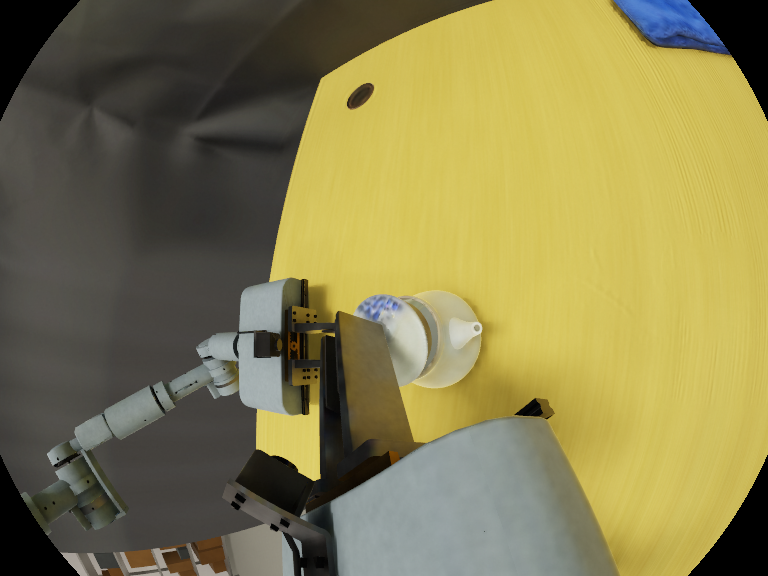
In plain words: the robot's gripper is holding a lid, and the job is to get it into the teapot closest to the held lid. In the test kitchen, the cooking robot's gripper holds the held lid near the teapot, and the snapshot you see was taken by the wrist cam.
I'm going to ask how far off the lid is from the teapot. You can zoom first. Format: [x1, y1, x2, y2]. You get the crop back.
[340, 260, 480, 400]
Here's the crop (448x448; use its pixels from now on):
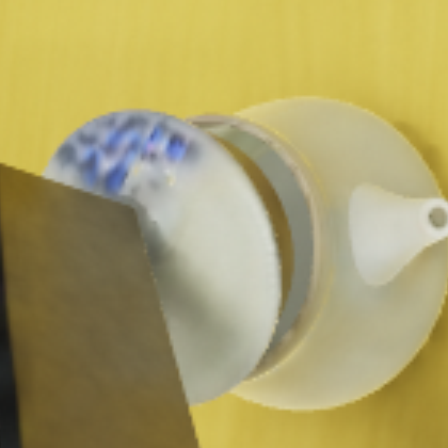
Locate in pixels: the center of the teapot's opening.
(196, 250)
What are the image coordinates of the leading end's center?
(187, 246)
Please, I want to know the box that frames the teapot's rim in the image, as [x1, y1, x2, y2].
[98, 122, 312, 377]
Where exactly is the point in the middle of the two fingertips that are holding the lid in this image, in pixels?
(35, 234)
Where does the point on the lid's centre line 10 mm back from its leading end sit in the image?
(161, 256)
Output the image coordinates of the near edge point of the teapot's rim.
(313, 254)
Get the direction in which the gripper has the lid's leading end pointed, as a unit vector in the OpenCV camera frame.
[0.60, -0.08, 0.80]
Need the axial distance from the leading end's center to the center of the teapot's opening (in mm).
7.5 mm
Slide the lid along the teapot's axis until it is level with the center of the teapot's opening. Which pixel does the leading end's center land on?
(206, 247)
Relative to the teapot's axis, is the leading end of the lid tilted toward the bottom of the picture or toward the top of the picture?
Up
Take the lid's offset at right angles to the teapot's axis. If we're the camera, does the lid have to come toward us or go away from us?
away from us
